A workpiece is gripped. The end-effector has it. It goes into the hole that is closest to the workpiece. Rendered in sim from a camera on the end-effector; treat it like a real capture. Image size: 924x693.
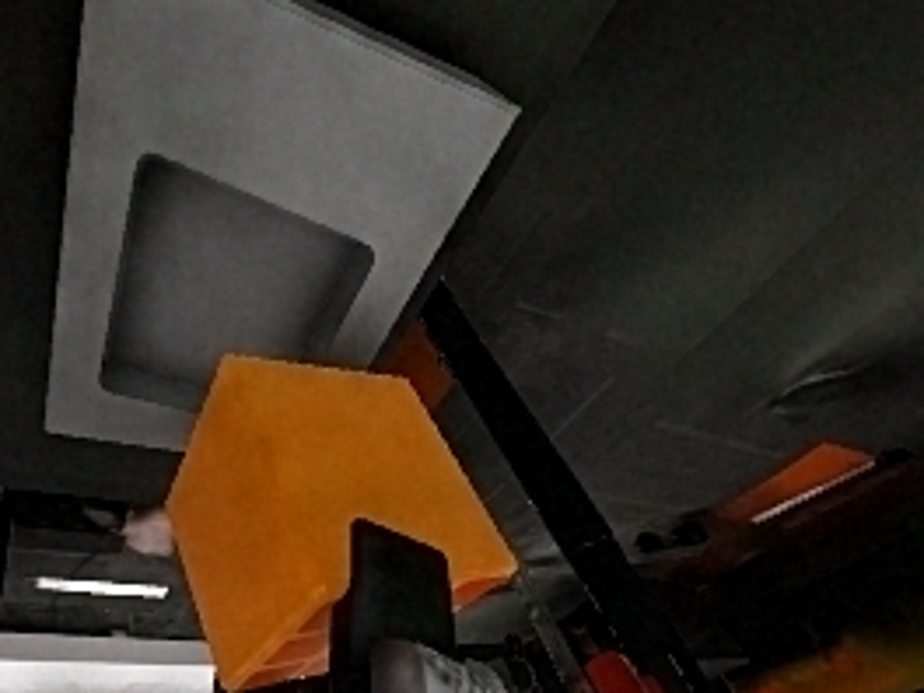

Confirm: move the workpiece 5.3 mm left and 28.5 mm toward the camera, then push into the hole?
No. Tilt the workpiece's back end 7 degrees left and 11 degrees toward the camera, pivoting on its leading end. Then make that move, and slide it straight in.
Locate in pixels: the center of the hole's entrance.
(229, 324)
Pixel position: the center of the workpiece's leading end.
(278, 441)
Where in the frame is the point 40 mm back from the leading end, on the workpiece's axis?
(334, 571)
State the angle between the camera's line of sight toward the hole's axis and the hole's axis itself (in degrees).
33 degrees
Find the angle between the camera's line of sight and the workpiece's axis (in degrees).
56 degrees
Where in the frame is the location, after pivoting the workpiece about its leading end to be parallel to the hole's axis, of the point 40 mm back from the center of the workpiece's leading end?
(310, 564)
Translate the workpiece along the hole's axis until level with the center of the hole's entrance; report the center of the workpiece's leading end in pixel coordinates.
(269, 405)
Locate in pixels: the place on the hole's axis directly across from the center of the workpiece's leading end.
(237, 361)
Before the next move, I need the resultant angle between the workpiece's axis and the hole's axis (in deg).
13 degrees
